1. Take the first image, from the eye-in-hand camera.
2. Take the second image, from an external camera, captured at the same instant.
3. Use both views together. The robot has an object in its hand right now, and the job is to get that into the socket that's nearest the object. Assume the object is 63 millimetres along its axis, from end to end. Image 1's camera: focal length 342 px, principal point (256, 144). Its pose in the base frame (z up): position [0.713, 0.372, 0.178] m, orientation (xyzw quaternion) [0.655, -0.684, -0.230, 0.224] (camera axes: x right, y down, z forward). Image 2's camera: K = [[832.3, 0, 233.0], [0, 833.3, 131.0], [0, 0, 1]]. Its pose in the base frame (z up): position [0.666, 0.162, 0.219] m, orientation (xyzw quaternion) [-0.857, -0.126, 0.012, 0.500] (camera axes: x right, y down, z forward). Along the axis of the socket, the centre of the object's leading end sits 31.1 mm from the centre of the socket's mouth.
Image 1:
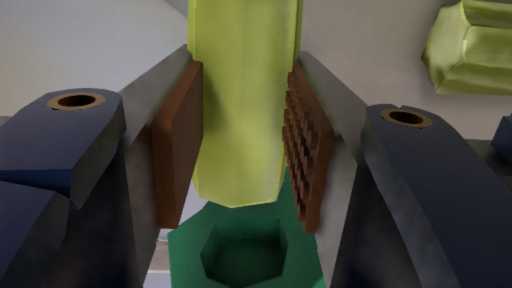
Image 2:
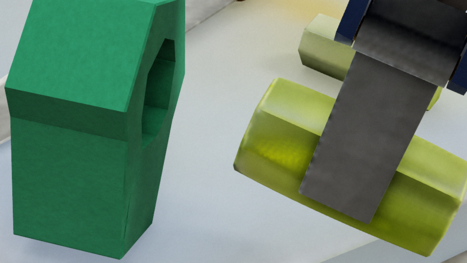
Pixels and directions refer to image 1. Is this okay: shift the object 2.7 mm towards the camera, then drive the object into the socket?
No. Swing the object's tail end 8° left and 12° towards the camera, pivoting on its leading end. Then make that move, and push it straight in.
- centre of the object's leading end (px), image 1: (238, 183)
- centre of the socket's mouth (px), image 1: (244, 248)
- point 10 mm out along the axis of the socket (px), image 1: (243, 231)
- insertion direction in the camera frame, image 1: [0.04, 0.79, 0.61]
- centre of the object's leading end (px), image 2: (256, 118)
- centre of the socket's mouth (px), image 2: (159, 90)
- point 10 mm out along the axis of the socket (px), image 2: (190, 97)
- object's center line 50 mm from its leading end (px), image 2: (408, 191)
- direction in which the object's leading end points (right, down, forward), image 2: [-0.89, -0.43, 0.13]
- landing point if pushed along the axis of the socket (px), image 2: (158, 98)
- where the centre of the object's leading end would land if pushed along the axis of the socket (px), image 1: (244, 242)
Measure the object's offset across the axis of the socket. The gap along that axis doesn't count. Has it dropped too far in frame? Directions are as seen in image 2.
Yes
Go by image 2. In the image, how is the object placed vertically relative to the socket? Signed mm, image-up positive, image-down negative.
-2.3 mm
